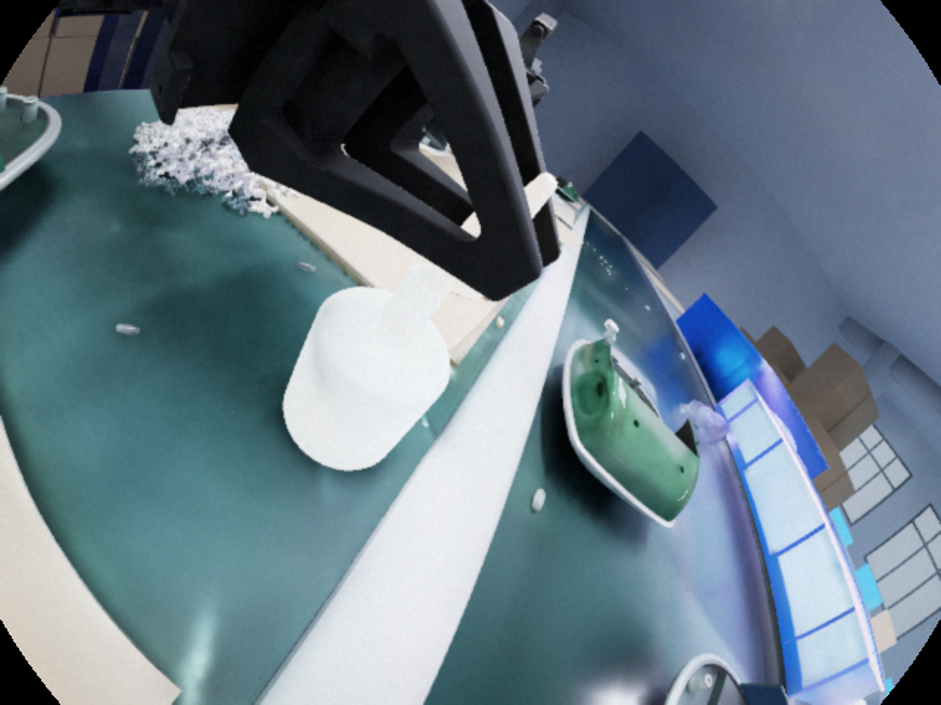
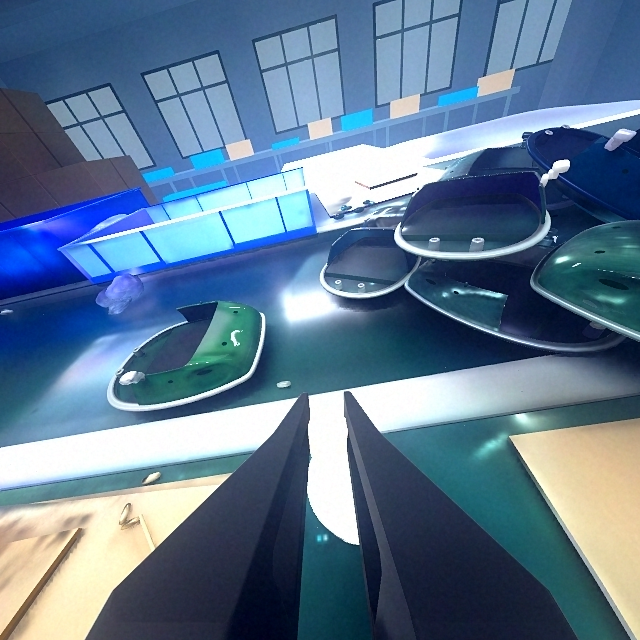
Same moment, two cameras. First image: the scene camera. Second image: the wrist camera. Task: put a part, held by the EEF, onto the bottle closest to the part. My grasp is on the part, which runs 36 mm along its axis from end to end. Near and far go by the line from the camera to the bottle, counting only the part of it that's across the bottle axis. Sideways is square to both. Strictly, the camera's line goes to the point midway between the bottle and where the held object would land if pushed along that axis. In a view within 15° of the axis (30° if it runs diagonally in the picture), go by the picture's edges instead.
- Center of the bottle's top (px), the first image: (431, 278)
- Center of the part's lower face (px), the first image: (460, 273)
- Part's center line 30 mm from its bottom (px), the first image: (536, 196)
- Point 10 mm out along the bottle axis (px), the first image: (452, 249)
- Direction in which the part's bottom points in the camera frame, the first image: [-0.61, 0.51, 0.61]
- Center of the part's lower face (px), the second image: (328, 447)
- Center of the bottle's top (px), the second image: (342, 461)
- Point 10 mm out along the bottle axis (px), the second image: (339, 453)
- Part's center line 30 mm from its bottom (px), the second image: (324, 408)
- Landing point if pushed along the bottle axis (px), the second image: (330, 451)
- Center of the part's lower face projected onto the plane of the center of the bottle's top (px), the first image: (452, 284)
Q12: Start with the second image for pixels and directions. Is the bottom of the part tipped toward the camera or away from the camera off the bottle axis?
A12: Toward
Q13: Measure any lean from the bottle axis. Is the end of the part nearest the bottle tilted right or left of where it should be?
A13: left
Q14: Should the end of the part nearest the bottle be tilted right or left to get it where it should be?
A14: right
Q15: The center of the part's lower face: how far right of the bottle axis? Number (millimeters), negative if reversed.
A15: -3.4
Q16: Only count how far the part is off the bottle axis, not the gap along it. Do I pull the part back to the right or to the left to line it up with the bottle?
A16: right
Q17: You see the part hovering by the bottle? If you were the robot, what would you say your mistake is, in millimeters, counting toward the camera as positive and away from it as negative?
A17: -6.2 mm
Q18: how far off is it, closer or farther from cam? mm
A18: farther, 6.2 mm
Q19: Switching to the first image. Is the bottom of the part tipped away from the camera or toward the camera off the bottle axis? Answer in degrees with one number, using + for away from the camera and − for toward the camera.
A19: 8.4
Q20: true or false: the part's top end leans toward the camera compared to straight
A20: true
